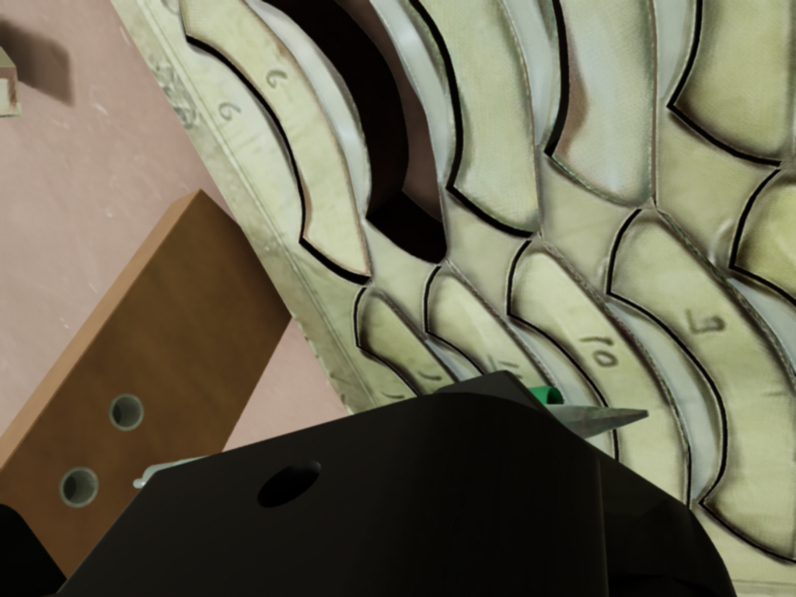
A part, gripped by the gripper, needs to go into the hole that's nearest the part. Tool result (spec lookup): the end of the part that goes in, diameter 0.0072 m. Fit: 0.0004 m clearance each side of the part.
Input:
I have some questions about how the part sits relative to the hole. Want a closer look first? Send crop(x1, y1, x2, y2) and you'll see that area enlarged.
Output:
crop(20, 420, 160, 560)
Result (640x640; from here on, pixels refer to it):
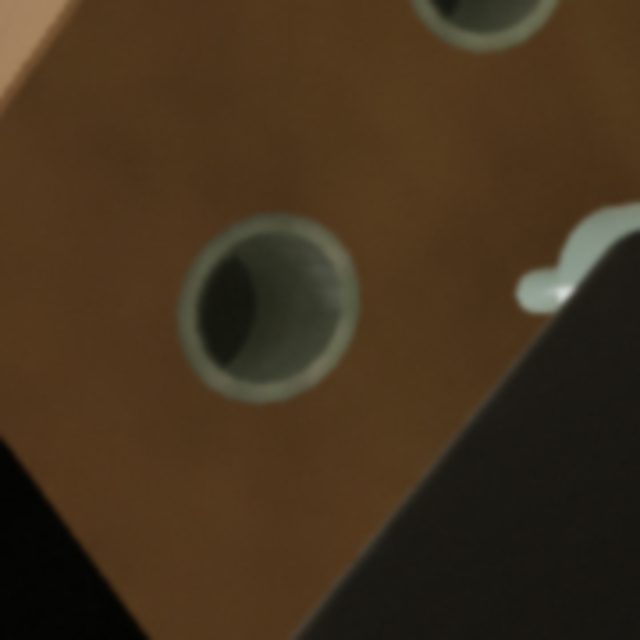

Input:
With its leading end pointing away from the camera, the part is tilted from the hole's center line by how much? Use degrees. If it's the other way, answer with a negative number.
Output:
-9

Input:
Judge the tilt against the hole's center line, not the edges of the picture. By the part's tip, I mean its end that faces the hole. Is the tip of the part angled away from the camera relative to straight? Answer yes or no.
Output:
no

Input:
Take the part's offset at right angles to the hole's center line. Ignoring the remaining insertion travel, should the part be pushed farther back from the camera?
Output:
No.

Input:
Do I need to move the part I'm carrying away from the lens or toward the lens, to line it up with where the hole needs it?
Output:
I need to move it toward the lens.
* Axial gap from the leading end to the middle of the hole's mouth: 22.7 mm
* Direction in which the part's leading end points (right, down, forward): [-0.83, 0.22, 0.51]
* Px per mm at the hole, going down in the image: 18.8
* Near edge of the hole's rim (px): (195,310)
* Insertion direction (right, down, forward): [-0.74, 0.19, 0.65]
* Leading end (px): (525,293)
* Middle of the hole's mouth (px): (270,307)
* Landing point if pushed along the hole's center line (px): (318,302)
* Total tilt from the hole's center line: 9 degrees
